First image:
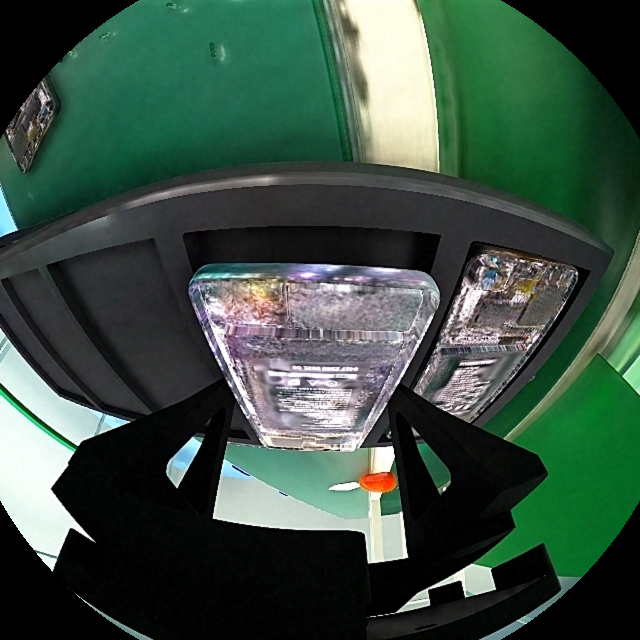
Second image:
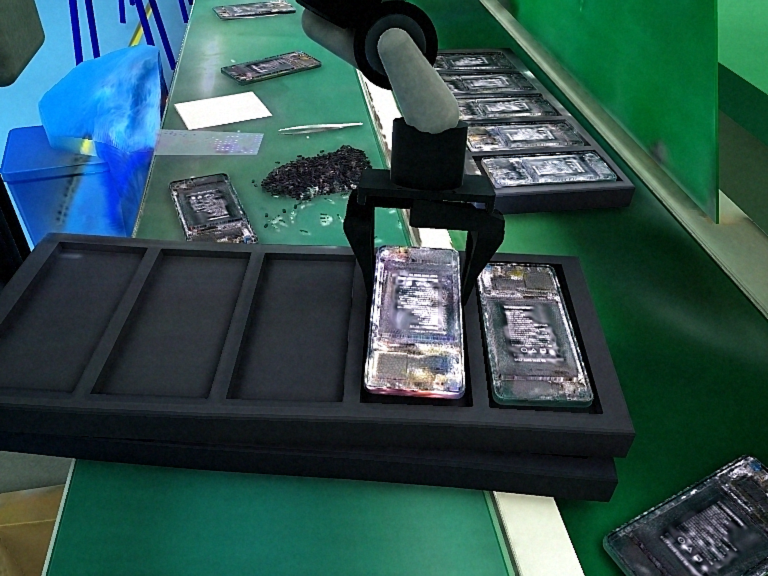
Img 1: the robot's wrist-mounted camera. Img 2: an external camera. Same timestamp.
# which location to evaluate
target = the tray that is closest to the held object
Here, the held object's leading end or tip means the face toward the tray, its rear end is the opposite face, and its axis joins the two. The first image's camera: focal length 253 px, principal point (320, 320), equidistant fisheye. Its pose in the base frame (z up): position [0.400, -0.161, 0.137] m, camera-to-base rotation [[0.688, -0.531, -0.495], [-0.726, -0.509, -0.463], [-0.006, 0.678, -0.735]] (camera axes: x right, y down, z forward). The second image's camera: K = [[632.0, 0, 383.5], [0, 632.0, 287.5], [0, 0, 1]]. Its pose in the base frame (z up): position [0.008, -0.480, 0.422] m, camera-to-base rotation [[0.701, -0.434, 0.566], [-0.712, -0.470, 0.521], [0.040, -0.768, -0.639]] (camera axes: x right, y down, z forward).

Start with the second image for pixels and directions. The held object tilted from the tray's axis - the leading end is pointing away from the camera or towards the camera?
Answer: away
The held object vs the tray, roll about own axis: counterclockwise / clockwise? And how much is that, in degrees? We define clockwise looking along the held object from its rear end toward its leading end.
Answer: clockwise, 1°
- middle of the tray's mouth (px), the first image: (311, 388)
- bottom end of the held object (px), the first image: (311, 399)
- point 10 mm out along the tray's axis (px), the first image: (311, 404)
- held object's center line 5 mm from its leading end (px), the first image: (311, 407)
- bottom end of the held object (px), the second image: (416, 316)
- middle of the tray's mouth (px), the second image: (415, 322)
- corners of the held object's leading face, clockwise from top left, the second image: (377, 249), (458, 254), (465, 400), (362, 393)
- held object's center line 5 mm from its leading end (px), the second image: (416, 312)
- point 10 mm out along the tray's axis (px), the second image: (416, 313)
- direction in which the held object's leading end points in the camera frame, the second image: [-0.03, 0.73, 0.68]
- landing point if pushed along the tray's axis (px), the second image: (415, 322)
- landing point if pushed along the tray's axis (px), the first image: (311, 388)
